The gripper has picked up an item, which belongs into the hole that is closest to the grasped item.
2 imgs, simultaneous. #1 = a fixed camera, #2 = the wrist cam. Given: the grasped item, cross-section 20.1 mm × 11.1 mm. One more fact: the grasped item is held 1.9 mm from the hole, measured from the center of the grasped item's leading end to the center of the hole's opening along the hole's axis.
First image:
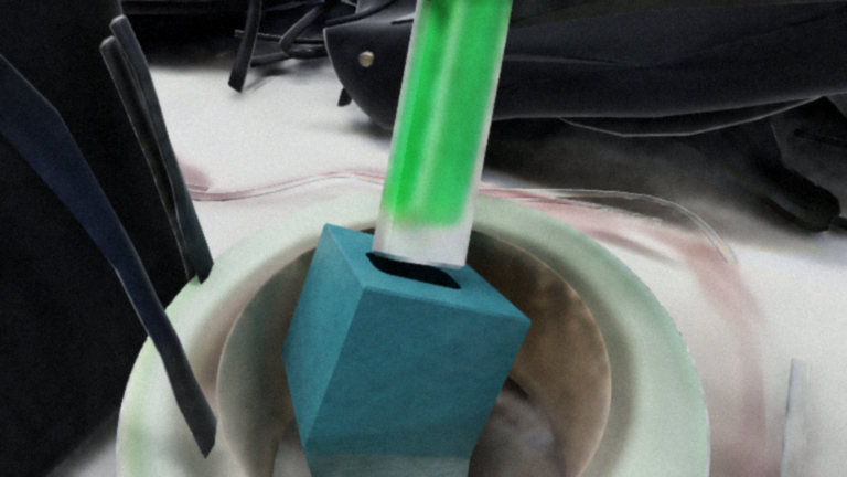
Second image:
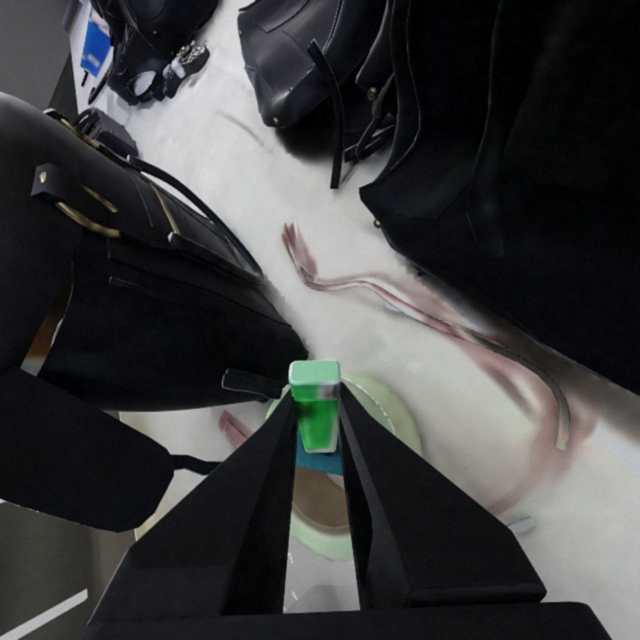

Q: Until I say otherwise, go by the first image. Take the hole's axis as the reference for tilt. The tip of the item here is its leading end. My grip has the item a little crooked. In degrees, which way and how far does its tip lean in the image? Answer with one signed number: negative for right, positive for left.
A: -11°
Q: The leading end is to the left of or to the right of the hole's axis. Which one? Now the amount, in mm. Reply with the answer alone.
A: 0.2 mm right
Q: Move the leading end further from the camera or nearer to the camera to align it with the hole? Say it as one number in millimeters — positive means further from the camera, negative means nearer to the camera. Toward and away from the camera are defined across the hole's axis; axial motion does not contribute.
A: -0.6
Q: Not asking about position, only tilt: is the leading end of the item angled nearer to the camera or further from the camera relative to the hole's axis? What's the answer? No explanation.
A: nearer
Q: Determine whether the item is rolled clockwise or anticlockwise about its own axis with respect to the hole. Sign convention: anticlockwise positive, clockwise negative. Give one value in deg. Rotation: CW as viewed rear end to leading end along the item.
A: 11
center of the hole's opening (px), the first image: (413, 270)
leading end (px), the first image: (418, 262)
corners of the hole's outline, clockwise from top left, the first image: (362, 249), (443, 269), (466, 291), (377, 272)
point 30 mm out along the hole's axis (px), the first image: (466, 137)
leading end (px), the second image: (320, 443)
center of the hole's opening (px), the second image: (319, 443)
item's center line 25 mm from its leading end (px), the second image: (319, 429)
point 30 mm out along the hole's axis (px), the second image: (319, 443)
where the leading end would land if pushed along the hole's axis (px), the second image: (320, 443)
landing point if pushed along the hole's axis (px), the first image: (415, 270)
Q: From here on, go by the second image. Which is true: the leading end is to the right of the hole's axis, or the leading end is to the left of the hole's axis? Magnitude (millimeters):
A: 0.5 mm right
